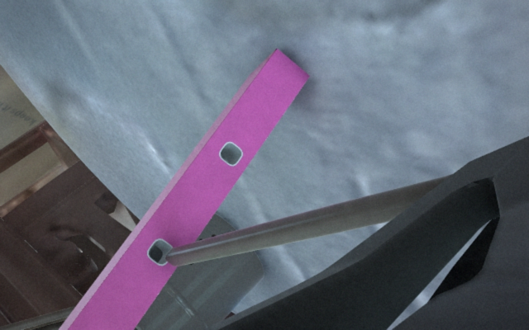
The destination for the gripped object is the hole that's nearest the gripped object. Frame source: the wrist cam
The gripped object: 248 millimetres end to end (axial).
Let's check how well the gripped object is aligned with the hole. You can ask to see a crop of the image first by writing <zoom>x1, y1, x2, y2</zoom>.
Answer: <zoom>140, 200, 240, 300</zoom>
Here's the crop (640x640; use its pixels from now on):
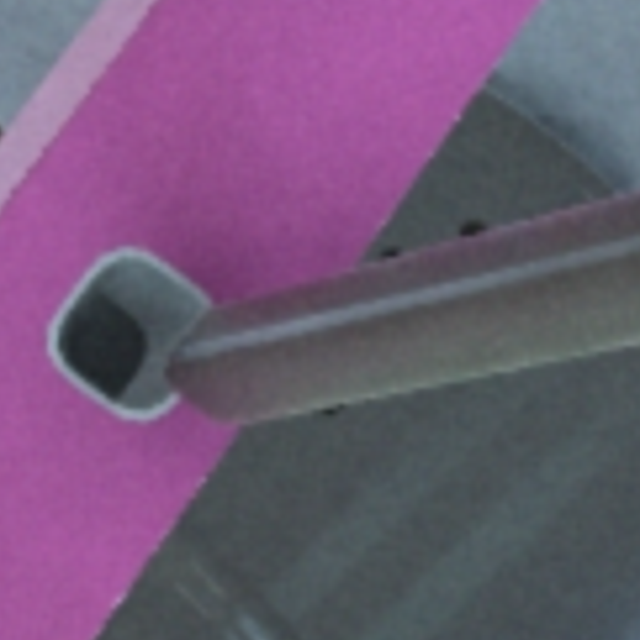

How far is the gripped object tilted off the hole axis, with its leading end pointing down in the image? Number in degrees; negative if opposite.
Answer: 2

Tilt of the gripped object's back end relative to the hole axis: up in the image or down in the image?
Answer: up

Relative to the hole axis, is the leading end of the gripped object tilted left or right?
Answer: left

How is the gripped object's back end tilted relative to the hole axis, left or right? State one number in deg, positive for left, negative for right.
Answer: -8

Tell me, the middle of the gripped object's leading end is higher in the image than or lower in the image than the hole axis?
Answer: lower

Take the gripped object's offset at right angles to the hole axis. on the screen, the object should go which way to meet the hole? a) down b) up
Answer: b

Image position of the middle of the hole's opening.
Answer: [134, 333]

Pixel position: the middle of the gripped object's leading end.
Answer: [217, 367]

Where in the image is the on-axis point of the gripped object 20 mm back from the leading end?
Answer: [366, 332]

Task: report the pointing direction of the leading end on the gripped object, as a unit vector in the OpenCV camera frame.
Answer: [-0.50, 0.22, 0.84]

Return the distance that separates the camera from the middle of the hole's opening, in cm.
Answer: 21.5 cm

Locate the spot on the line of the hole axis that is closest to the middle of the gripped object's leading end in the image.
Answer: [147, 329]

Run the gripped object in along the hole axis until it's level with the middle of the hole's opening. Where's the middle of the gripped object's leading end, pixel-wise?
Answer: [203, 371]

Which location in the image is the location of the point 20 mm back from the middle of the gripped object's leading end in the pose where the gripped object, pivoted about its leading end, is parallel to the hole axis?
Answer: [309, 344]
